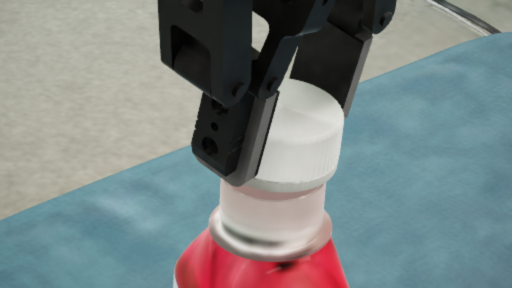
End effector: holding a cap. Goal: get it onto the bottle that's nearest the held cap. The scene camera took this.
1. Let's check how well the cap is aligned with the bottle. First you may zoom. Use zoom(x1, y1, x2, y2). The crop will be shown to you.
zoom(140, 70, 340, 270)
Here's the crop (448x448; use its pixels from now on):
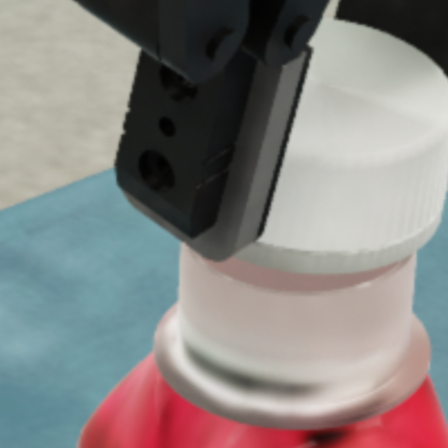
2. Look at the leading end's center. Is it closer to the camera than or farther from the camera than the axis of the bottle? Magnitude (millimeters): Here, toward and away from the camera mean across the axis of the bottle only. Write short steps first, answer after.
Leading end at (302, 195), bottle at (299, 231)
Gap along the axis ≈ 3.5 mm
Pushed straight on, it lands at (301, 215)
Its miss has a component of 16.1 px farther from the camera
Scale that way ≈ 3.62 px/mm
Offset = 16.1 / 3.62 = 4.4 mm
Answer: Farther, 4.4 mm
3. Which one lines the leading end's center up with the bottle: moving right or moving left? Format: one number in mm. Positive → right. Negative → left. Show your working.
Leading end at (302, 195), bottle at (299, 231)
Gap along the axis ≈ 3.5 mm
Pushed straight on, it lands at (301, 215)
Its miss has a component of 1.2 px right
Scale that way ≈ 6.81 px/mm
Offset = 1.2 / 6.81 = 0.2 mm
Answer: -0.2
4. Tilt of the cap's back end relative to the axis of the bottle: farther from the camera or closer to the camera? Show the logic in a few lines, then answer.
Leading end at (302, 195)
10 mm back along its center line: (309, 138)
If it were straight, that would be at (305, 136)
The difference has a component of 1.4 px closer to the camera
At about 3.51 px/mm, that's 1.4 / 3.51 = 0.4 mm
Its back end leans asin(0.4 / 10) = 2° that way, so its leading end points farther from the camera
Answer: Closer
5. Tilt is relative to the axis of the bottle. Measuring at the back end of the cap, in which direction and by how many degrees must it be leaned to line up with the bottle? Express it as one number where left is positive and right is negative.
+4°
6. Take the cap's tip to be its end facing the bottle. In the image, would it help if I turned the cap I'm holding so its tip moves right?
Yes
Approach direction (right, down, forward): [-0.03, 0.85, 0.52]
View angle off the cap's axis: 56°
